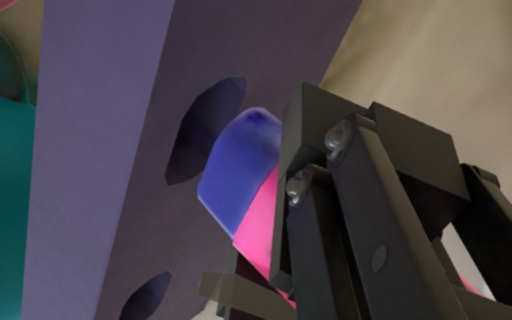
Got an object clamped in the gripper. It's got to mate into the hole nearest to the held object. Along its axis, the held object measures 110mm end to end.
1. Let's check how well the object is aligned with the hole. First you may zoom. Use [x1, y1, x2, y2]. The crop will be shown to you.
[20, 0, 290, 270]
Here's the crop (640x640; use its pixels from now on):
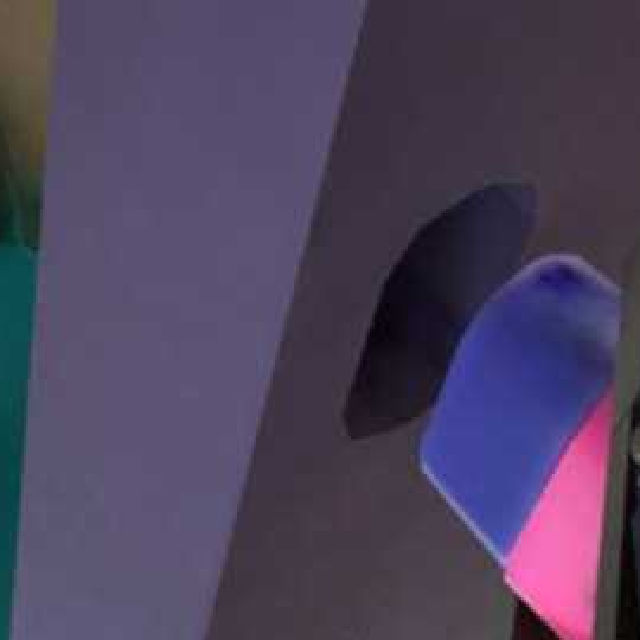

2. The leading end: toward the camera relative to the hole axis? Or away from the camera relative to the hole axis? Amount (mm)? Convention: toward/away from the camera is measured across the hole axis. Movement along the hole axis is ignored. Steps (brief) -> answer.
Leading end at [496, 365], hole at [439, 317]
Gap along the axis ≈ 9.9 mm
Pushed straight in, it lands at [413, 284]
Its miss has a component of 41.0 px toward the camera
Scale that way ≈ 5.25 px/mm
Offset = 41.0 / 5.25 = 7.8 mm
Answer: Toward, 7.8 mm

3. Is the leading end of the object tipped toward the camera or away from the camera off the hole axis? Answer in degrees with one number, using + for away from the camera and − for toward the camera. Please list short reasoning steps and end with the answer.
Leading end at [496, 365]
10 mm back along its center line: [585, 452]
If it were straight, that would be at [585, 453]
The difference has a component of 0.2 px away from the camera
At about 3.76 px/mm, that's 0.2 / 3.76 = 0.1 mm
Its back end leans asin(0.1 / 10) = 1° that way, so its leading end points toward the camera
Answer: -1

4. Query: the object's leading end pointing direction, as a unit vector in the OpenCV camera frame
[-0.68, -0.66, 0.32]

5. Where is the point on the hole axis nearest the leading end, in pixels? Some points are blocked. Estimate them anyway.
[517, 394]
